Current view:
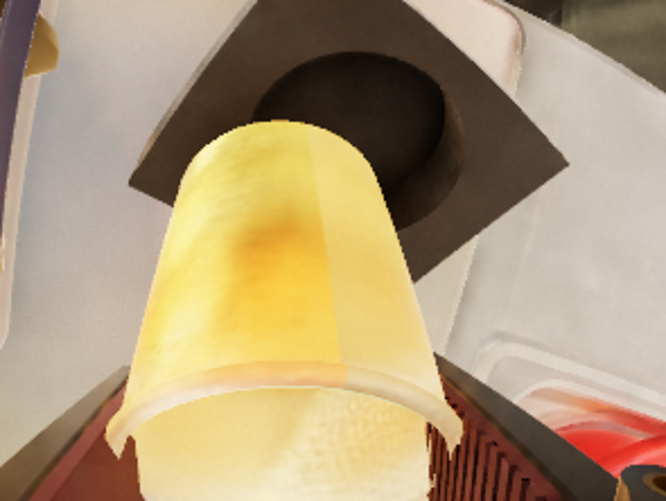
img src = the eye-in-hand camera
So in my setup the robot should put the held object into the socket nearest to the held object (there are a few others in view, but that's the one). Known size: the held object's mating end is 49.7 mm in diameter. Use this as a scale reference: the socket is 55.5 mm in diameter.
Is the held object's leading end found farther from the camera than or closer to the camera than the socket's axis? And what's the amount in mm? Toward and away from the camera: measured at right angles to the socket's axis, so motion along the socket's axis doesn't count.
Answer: 2.8 mm farther
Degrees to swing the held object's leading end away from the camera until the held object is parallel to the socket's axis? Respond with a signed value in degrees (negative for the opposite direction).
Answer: 9
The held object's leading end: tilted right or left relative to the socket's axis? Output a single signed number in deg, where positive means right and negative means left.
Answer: -1
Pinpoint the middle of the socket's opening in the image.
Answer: (357, 151)
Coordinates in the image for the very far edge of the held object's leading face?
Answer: (289, 262)
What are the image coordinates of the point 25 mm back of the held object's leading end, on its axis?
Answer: (281, 271)
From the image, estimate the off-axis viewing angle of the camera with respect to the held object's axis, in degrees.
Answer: 39
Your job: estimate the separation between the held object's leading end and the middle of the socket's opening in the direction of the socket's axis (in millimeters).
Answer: 17.4
